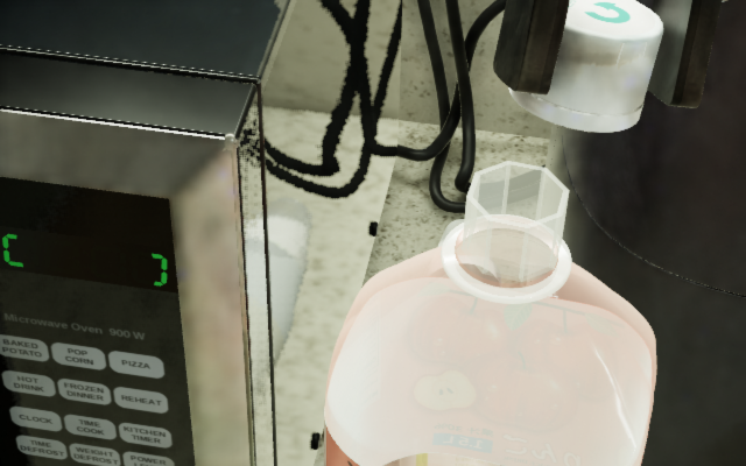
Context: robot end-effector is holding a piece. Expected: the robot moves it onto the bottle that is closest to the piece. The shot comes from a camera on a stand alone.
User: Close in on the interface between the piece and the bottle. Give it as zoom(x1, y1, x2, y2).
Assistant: zoom(400, 0, 740, 340)
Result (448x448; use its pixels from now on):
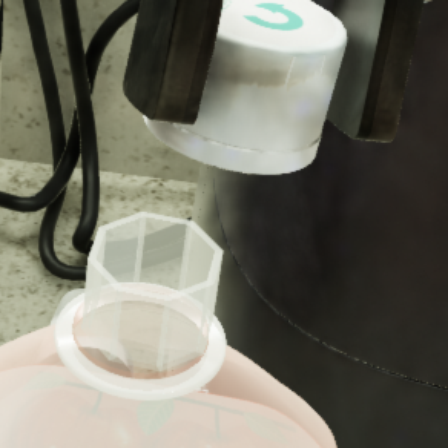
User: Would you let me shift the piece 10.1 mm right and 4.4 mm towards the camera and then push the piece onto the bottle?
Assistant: Not yet. That move goes the wrong way. Swing the piece's tail end 7 degrees left and 12 degrees towards the camera, pivoting on its bottom. Move the piece 10.1 mm left and 4.4 mm towards the camera. Then push it straight on.
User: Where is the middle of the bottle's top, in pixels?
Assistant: [156, 255]
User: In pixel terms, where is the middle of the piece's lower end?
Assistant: [229, 133]
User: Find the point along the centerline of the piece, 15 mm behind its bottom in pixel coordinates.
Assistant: [250, 56]
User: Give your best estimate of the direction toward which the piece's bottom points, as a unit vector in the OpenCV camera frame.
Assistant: [-0.17, 0.84, 0.52]
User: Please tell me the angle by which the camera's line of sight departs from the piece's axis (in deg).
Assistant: 66
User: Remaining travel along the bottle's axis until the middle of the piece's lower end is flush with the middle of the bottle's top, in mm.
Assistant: 26.1 mm
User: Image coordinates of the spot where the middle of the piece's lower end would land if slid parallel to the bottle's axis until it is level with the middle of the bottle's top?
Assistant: [212, 246]
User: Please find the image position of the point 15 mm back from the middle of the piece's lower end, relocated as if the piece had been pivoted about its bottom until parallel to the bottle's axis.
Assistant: [239, 63]
